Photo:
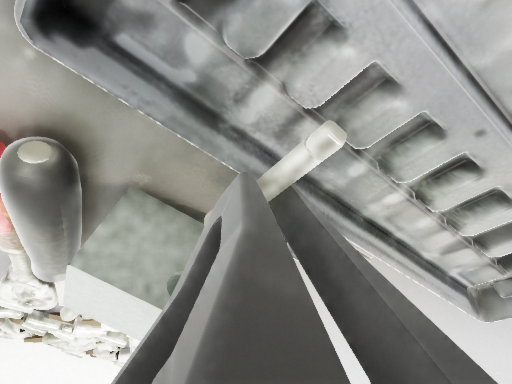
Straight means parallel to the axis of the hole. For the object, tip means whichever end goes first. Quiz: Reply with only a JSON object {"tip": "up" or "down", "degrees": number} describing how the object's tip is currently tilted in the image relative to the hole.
{"tip": "up", "degrees": 6}

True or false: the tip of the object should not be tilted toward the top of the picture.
True

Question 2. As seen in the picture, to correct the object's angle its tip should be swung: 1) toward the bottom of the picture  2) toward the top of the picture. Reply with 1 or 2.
1

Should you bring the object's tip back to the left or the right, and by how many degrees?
The right, 8°

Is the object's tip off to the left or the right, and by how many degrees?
The left, 8°

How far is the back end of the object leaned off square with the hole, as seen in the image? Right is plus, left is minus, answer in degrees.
8°

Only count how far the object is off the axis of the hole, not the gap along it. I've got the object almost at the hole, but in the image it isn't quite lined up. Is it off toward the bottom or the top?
top

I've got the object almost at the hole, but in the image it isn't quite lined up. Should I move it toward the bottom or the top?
bottom

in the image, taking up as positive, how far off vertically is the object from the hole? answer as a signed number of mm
+9 mm
